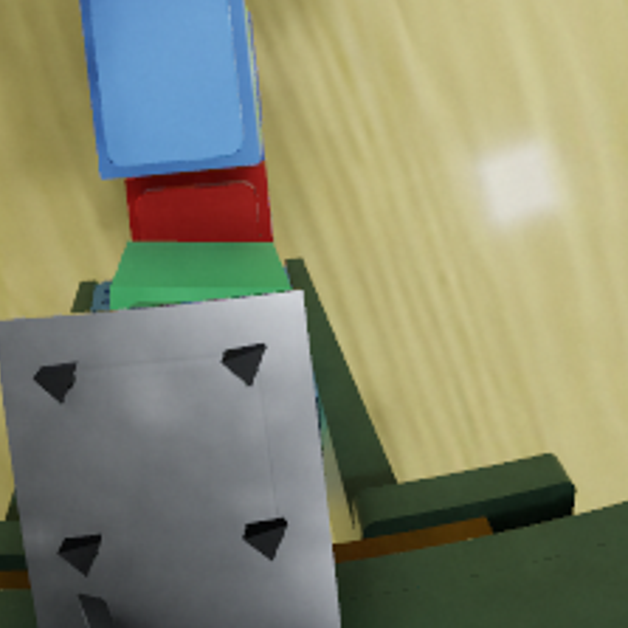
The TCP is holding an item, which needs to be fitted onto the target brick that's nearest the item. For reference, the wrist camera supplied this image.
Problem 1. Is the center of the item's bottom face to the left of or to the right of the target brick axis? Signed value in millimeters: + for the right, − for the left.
4
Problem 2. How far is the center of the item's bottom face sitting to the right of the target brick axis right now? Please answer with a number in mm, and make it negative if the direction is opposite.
4
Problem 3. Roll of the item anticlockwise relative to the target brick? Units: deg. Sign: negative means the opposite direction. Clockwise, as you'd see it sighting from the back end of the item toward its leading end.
-6
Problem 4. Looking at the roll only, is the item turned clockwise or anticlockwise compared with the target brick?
clockwise
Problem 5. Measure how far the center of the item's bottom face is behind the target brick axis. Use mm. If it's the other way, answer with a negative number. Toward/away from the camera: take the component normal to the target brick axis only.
14
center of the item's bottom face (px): (199, 311)
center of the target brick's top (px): (200, 247)
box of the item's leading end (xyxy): [126, 240, 273, 378]
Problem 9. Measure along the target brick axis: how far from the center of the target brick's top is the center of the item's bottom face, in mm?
Hard to tell when looking along the axis: roughly 0 to 6 mm. A look from the side would help.
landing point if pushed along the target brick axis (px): (200, 307)
